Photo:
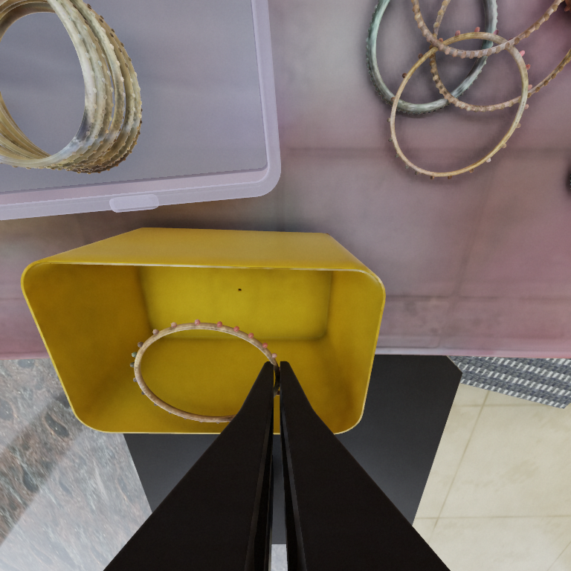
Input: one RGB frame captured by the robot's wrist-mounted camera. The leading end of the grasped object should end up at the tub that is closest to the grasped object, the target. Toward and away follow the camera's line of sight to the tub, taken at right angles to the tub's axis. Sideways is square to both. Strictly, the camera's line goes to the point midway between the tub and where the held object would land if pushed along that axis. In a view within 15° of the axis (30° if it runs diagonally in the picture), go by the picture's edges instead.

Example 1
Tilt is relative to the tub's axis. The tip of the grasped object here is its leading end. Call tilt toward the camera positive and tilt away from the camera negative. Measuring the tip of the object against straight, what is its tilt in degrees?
+7°
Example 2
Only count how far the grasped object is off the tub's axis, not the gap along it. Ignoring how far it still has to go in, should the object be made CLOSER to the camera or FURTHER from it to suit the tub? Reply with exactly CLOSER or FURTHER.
CLOSER
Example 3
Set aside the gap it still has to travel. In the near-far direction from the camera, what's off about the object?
It's too far from the camera.
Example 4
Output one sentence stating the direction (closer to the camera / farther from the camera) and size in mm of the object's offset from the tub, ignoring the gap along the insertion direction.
The object is 4.2 mm farther from the camera.
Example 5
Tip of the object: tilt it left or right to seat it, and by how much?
Right by 3°
